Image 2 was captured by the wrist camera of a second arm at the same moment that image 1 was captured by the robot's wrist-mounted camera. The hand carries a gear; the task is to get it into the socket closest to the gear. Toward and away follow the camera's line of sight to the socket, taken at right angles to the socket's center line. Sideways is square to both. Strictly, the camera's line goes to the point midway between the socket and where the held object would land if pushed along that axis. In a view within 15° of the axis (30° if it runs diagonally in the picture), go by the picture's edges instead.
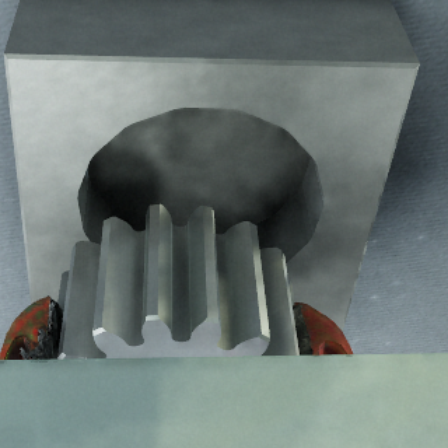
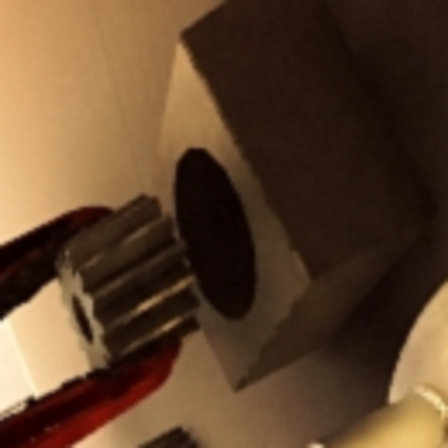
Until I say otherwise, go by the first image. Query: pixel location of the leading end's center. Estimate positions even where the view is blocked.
(175, 286)
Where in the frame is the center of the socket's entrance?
(199, 208)
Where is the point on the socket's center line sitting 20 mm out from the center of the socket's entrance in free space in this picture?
(203, 288)
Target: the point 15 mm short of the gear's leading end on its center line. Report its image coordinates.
(175, 350)
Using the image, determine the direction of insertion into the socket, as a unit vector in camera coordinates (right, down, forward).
[0.05, -0.66, 0.75]
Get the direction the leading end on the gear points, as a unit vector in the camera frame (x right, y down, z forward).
[0.05, -0.66, 0.75]
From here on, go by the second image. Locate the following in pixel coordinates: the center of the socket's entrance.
(212, 239)
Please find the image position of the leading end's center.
(168, 269)
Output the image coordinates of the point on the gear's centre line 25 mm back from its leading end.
(84, 318)
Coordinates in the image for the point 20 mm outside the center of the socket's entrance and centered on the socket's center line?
(138, 283)
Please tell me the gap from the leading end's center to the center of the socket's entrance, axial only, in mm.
8.3 mm
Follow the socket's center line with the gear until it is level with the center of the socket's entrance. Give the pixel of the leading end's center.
(197, 252)
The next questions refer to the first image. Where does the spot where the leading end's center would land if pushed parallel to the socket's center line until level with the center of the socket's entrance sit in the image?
(174, 254)
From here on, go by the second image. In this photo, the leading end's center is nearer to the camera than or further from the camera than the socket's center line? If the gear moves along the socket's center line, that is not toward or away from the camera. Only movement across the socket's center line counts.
further
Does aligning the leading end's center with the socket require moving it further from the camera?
no
